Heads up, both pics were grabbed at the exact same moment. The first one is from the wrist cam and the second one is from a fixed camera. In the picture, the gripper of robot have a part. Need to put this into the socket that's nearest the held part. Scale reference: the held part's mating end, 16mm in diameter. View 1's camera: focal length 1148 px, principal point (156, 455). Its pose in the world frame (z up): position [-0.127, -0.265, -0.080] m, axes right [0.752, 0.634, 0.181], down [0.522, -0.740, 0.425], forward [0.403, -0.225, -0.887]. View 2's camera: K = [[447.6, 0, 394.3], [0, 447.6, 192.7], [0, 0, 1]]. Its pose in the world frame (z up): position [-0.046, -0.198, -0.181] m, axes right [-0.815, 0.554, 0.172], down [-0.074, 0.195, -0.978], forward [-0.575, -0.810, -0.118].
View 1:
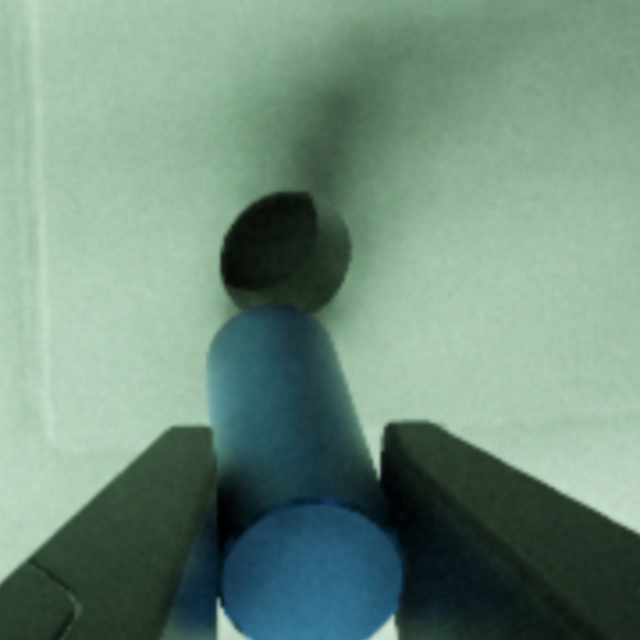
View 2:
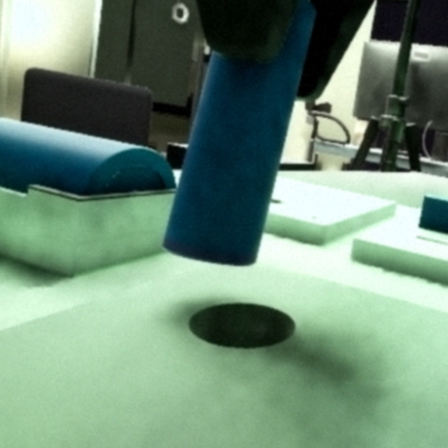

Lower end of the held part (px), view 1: (271, 365)
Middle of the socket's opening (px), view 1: (286, 258)
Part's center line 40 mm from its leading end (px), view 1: (300, 525)
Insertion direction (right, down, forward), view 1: [-0.18, -0.42, 0.89]
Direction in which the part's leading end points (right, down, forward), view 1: [0.02, -0.44, 0.90]
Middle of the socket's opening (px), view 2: (244, 322)
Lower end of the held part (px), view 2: (210, 256)
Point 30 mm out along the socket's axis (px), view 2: (269, 145)
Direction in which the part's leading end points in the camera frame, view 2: [-0.22, 0.97, -0.08]
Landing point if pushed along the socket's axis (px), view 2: (204, 299)
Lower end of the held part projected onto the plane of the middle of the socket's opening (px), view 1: (254, 342)

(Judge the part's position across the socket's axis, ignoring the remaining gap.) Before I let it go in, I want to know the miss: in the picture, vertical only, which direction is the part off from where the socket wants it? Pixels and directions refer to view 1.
Down

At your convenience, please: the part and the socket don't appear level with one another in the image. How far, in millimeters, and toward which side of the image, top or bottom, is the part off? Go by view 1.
Toward the bottom, 11 mm

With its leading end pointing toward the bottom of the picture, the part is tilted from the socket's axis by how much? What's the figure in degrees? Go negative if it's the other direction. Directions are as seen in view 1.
0

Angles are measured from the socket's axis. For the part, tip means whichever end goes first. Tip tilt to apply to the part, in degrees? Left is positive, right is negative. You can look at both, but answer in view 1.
+12°

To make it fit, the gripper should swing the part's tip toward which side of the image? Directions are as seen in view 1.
Left

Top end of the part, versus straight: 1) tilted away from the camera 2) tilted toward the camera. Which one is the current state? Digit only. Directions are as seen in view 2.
1
